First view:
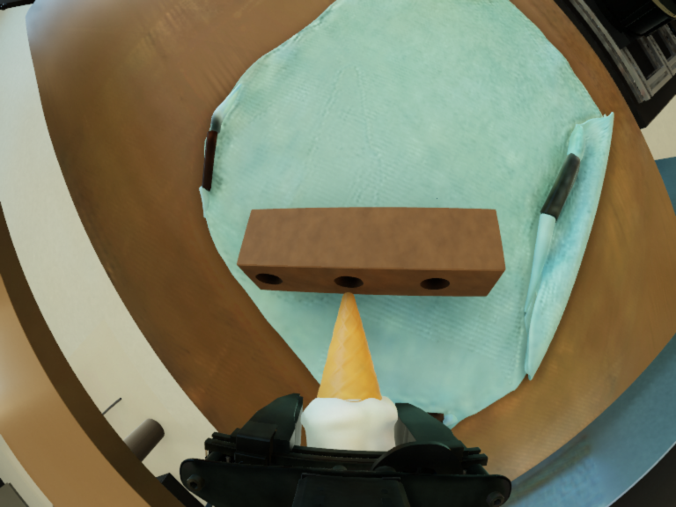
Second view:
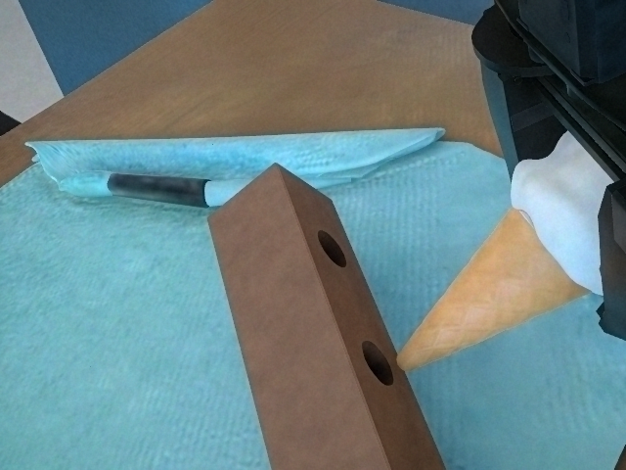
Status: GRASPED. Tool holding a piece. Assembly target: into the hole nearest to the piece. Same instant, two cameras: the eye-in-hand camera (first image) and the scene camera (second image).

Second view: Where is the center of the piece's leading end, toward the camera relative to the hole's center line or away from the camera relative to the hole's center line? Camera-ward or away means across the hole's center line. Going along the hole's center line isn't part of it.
Away
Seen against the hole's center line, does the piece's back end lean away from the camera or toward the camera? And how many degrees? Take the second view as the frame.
Away, 1°
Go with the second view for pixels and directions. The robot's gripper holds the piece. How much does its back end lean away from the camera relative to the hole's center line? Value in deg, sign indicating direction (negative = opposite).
+1
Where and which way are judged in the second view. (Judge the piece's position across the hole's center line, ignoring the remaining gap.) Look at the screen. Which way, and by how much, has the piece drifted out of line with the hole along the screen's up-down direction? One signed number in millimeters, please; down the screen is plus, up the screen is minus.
+4.0 mm
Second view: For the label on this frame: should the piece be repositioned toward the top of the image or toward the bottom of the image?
Top
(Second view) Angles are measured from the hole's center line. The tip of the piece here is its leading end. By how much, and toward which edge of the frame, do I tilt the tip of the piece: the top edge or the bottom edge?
6° toward the top edge
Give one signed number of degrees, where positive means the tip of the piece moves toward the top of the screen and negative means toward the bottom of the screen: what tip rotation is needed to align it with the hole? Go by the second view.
6
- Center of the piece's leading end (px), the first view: [348, 292]
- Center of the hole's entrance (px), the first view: [348, 282]
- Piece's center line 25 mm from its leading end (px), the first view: [348, 341]
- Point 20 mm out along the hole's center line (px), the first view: [344, 322]
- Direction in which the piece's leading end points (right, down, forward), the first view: [0.00, -0.86, 0.51]
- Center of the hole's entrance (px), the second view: [377, 362]
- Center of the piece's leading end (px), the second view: [399, 366]
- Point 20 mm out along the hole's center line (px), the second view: [437, 326]
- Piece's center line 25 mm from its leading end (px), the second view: [467, 313]
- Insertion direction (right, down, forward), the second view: [-0.75, 0.56, 0.35]
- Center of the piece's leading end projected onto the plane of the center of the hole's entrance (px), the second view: [392, 370]
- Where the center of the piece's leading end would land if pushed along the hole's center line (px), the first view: [348, 288]
